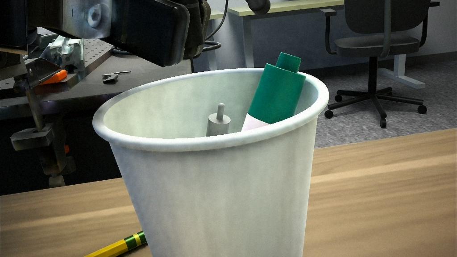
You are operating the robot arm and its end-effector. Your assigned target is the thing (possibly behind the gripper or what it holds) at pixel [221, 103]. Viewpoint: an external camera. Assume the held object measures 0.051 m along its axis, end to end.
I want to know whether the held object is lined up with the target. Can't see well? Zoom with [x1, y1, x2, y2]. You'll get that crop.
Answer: [130, 0, 300, 170]
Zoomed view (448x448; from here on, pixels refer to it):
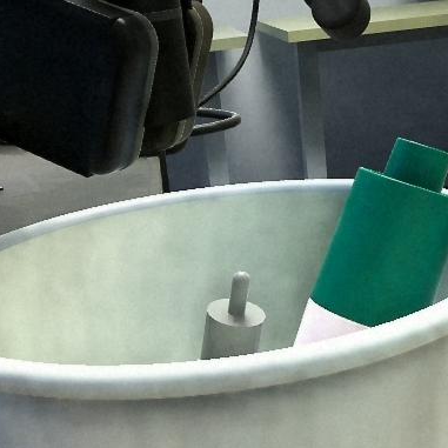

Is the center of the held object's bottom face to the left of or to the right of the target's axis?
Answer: Left

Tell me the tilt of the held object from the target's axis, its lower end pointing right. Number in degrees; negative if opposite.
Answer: +1
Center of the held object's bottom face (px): (152, 119)
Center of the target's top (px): (240, 272)
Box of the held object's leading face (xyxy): [108, 111, 196, 128]
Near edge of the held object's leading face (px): (151, 126)
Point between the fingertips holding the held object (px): (164, 94)
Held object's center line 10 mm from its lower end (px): (141, 45)
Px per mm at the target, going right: 6.7
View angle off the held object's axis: 82 degrees
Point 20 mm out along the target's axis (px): (225, 137)
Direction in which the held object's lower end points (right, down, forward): [0.11, 0.92, 0.37]
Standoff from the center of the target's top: 23.7 mm
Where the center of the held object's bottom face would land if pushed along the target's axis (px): (174, 281)
